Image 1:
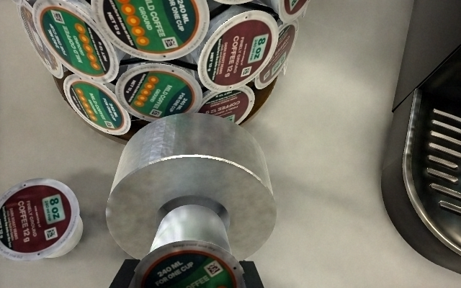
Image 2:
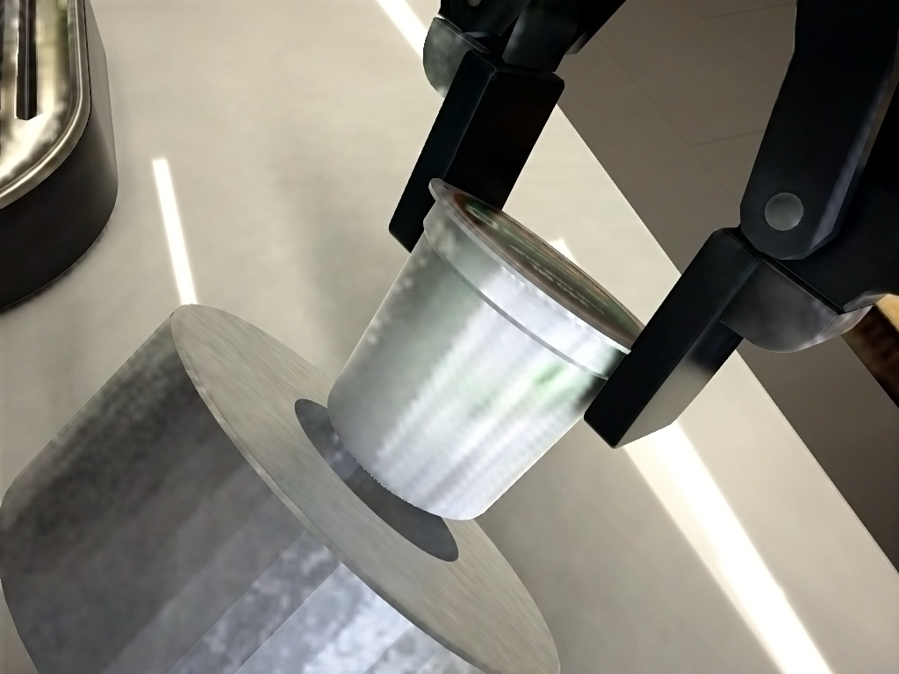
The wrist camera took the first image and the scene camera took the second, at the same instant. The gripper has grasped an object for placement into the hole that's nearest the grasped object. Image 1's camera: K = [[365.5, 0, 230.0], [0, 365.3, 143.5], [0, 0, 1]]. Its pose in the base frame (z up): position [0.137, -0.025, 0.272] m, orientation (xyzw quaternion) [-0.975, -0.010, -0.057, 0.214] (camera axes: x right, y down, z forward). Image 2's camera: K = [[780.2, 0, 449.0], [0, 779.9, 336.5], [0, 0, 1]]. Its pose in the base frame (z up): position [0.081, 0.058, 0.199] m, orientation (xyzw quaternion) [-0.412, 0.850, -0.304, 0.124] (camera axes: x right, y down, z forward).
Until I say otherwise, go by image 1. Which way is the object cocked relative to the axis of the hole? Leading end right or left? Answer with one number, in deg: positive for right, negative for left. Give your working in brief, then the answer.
Leading end at (192, 232)
30 mm back along its center line: (190, 268)
If it were straight, that would be at (190, 281)
The difference has a component of 0.8 px left
At about 2.13 px/mm, that's 0.8 / 2.13 = 0.4 mm
Its rear end leans asin(0.4 / 30) = 1° that way, so its leading end points right
So: 1
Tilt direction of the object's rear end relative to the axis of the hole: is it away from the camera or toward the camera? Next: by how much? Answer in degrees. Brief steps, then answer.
If it were straight, the object would be seen about 49° from end-on
It's seen about 33° from end-on
Its rear end leans 49 - 33 = 16° toward the camera, so its leading end points away from the camera
So: Toward, 16°
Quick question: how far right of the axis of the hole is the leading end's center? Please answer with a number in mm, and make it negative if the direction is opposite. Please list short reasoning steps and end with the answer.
Leading end at (192, 232), hole at (192, 222)
Gap along the axis ≈ 6.3 mm
Pushed straight in, it lands at (192, 223)
Its miss has a component of 0.4 px left
Scale that way ≈ 1.8 px/mm
Offset = 0.4 / 1.8 = 0.2 mm
So: -0.2
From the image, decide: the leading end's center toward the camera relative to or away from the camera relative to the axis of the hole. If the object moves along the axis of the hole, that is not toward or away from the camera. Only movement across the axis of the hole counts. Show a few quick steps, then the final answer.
Image 1: leading end at (192, 232), hole at (192, 222)
Image 2: leading end at (404, 454), hole at (378, 477)
Let g be the gap along the axis, d the offset away from image 1's camera, and s the offset to the right in image 1
s ≈ -0.2 mm
In image 1 it looks 5.2 mm out along the axis: 0.74 g + 0.67 d = 5.2
In image 2 it looks 6.3 mm out along the axis: 0.98 g + 0.2 d + 0.08 s = 6.3
Solving: g = 6.3 mm, d = 0.8 mm
So: Away
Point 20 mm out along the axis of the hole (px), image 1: (191, 251)
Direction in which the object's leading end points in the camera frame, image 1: [-0.07, -0.34, 0.94]
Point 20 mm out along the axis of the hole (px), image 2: (453, 400)
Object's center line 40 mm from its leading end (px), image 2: (535, 286)
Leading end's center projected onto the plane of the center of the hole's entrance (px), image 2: (380, 478)
